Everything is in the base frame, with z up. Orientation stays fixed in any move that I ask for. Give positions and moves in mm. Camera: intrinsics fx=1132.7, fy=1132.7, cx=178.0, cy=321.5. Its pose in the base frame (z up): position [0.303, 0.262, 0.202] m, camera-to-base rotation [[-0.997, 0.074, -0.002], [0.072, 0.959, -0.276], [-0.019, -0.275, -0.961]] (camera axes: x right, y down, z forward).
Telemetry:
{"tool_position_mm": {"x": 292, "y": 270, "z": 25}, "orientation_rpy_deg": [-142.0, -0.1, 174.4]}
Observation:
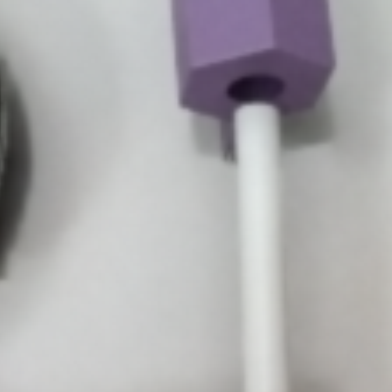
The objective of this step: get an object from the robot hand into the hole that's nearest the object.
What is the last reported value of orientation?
[-142.0, -0.1, 174.4]

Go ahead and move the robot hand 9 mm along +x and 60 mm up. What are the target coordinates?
{"x": 301, "y": 270, "z": 85}
